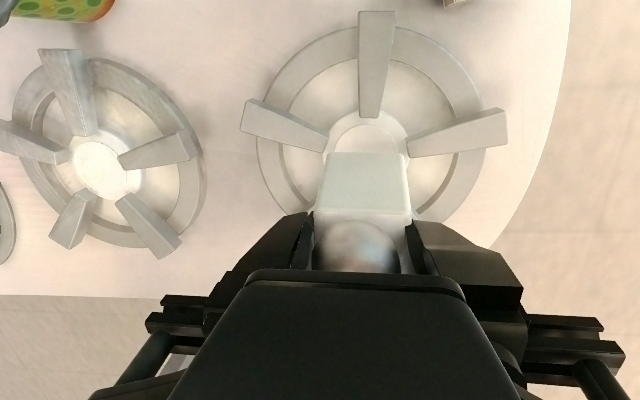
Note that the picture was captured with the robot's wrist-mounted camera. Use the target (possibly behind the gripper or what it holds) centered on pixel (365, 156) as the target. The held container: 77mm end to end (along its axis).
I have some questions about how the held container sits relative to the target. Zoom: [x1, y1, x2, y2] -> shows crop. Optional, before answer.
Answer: [250, 90, 530, 370]
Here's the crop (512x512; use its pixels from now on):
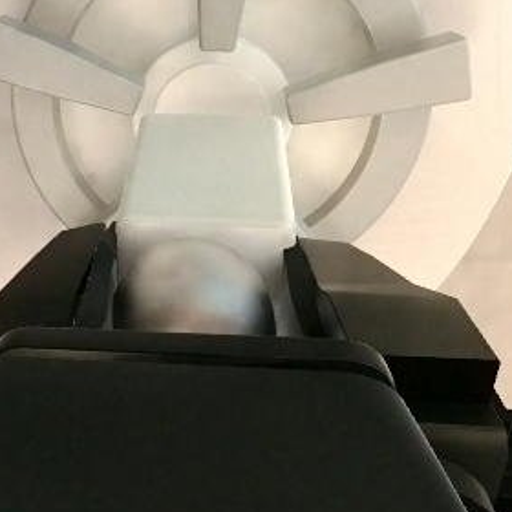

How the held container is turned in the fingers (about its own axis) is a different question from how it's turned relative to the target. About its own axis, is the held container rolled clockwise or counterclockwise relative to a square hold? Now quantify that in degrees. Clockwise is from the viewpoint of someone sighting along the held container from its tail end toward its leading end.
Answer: clockwise, 2.0 deg

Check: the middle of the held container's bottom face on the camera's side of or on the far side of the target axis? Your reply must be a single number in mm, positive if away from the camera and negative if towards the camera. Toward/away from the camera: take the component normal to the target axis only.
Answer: 5

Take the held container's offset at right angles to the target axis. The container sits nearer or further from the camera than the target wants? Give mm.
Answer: Further, 5 mm.

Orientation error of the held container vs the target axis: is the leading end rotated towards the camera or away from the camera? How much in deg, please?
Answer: away, 1.7 deg

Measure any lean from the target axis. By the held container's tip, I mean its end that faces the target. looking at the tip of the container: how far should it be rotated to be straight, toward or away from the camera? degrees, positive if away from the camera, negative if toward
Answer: -1.7°

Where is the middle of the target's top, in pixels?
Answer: x=210, y=122

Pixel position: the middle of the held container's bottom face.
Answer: x=207, y=179

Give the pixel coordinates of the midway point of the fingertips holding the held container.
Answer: x=203, y=268

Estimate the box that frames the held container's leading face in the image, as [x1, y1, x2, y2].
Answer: [140, 112, 282, 241]

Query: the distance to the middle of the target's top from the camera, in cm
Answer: 18.2 cm

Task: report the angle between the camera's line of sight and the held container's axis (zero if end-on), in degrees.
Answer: 21.3 deg

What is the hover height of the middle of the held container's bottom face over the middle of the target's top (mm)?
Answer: 34 mm

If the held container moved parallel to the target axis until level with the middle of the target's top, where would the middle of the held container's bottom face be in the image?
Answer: x=208, y=136
